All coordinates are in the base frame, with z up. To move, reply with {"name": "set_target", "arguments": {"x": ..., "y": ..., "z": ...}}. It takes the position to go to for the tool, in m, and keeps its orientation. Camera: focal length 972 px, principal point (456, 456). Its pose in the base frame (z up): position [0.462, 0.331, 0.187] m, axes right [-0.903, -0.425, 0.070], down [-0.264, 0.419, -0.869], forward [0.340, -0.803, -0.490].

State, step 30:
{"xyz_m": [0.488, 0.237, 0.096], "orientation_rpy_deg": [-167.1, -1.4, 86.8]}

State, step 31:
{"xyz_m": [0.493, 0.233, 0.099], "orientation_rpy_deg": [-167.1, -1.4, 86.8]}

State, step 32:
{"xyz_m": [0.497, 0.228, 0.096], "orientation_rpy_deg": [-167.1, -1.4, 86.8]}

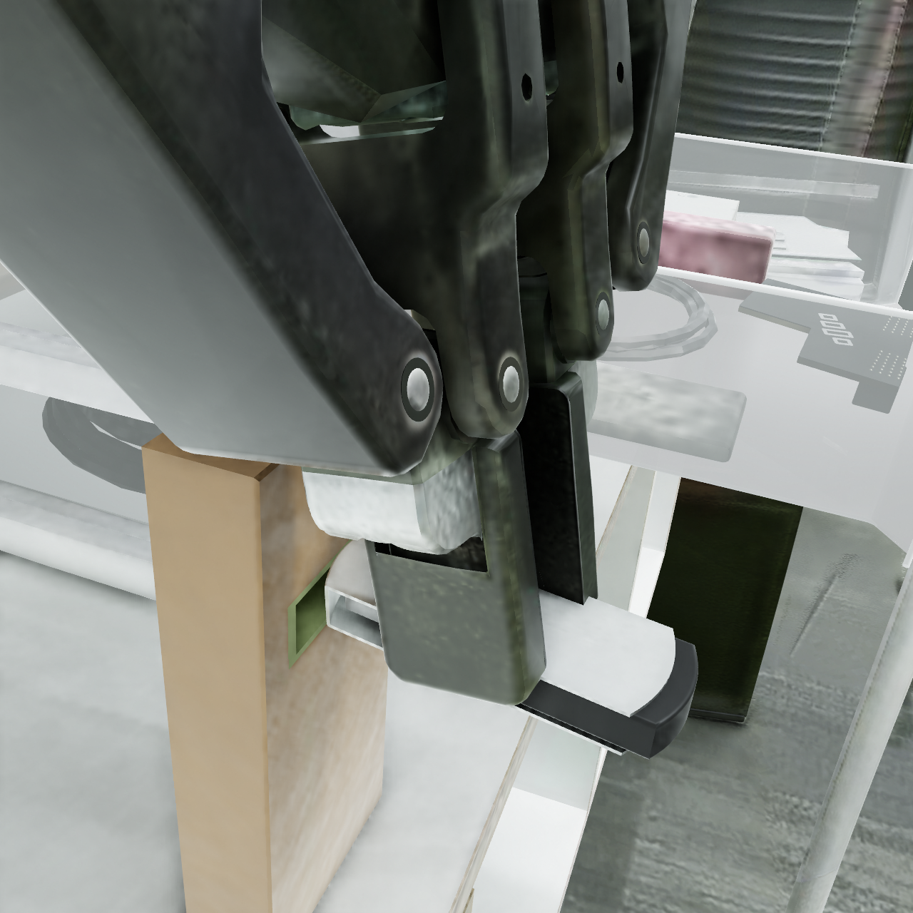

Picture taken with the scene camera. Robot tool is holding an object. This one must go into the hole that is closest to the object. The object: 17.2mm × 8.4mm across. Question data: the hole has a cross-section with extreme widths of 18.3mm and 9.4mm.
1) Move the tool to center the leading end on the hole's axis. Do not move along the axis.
{"name": "set_target", "arguments": {"x": 0.497, "y": 0.228, "z": 0.089}}
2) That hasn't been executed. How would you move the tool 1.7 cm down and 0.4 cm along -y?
{"name": "set_target", "arguments": {"x": 0.497, "y": 0.224, "z": 0.079}}
